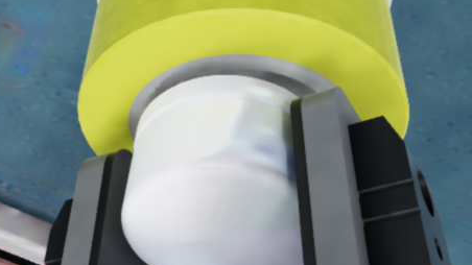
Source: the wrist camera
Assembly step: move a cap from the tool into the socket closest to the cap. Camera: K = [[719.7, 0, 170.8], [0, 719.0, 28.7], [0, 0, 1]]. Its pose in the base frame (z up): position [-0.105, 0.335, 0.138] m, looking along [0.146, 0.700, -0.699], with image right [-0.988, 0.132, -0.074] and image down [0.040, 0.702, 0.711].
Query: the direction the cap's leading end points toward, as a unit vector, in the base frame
[-0.02, 0.10, -1.00]
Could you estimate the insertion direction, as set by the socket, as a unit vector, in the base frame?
[0.00, 0.00, -1.00]
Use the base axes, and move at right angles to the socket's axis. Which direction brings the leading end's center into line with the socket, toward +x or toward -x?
-x
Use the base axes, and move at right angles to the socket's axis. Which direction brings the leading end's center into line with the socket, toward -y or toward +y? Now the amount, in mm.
5 mm +y
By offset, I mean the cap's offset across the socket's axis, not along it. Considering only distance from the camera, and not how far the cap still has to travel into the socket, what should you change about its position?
Move it farther from the camera
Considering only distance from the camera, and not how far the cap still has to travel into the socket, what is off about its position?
It is too close to the camera
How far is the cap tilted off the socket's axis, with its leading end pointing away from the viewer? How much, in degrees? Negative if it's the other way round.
6
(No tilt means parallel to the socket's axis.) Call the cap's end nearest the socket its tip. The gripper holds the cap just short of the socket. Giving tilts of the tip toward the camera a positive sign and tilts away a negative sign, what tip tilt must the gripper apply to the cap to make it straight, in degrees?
+6°
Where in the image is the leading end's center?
(229, 138)
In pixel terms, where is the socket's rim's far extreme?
(238, 180)
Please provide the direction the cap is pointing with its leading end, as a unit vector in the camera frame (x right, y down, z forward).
[0.10, -0.64, 0.76]
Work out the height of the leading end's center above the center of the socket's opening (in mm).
5
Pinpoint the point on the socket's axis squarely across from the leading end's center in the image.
(239, 154)
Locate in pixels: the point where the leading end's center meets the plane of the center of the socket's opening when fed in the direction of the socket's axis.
(230, 112)
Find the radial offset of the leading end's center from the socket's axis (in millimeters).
5
